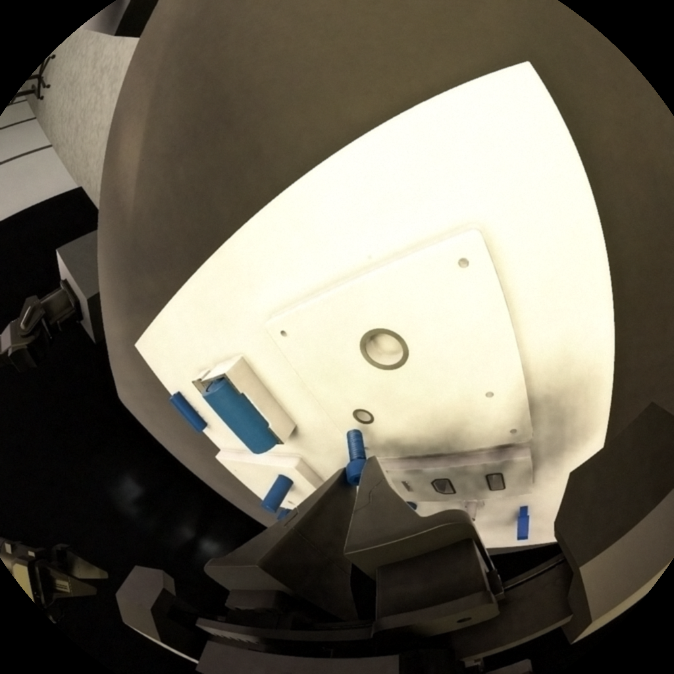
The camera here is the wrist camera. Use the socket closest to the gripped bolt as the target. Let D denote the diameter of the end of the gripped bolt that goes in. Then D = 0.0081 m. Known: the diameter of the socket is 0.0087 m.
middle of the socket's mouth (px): [363, 416]
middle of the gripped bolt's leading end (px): [354, 433]
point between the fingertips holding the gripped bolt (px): [363, 466]
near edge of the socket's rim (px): [365, 412]
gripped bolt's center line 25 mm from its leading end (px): [360, 473]
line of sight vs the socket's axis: 53 degrees
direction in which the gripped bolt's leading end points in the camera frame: [-0.07, -0.51, 0.86]
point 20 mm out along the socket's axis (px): [350, 444]
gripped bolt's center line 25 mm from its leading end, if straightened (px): [336, 472]
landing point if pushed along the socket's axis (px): [362, 416]
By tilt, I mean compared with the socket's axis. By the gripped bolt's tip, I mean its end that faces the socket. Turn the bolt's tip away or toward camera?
toward
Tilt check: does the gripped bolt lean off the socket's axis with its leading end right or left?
left
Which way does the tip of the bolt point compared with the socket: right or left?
Left
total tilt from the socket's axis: 27 degrees
